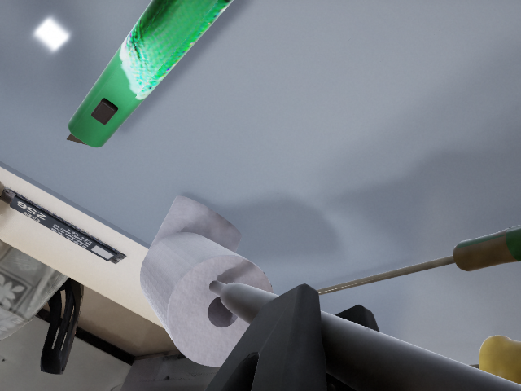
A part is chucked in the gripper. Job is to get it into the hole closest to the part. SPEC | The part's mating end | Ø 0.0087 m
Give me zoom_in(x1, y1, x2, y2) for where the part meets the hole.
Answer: zoom_in(140, 200, 300, 360)
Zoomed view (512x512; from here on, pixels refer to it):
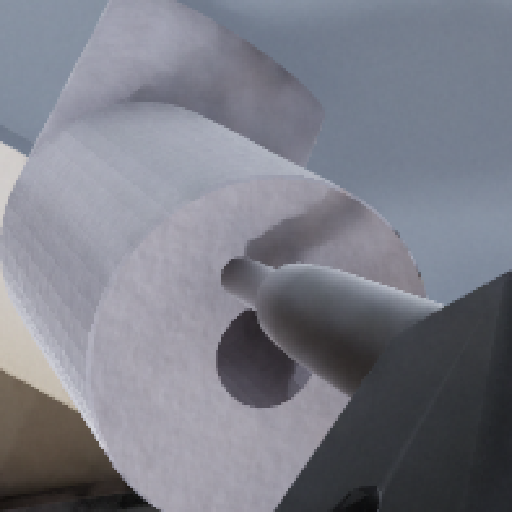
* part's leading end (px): [240, 277]
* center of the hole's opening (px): [267, 355]
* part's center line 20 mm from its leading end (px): [301, 307]
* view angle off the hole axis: 23°
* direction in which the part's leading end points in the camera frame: [-0.35, 0.04, 0.94]
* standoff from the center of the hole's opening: 3 mm
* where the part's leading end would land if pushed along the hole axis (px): [231, 270]
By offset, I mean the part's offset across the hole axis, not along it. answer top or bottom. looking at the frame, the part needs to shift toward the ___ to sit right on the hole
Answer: bottom
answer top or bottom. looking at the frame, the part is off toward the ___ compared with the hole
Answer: top
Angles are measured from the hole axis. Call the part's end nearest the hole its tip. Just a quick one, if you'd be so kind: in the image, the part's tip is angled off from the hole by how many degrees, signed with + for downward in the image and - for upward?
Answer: +5°
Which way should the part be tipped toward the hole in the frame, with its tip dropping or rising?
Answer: rising
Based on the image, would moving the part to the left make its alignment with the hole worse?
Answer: Yes
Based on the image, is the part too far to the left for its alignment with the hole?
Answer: Yes
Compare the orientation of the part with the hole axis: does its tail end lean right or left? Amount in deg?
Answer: left, 1°
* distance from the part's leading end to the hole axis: 10 mm
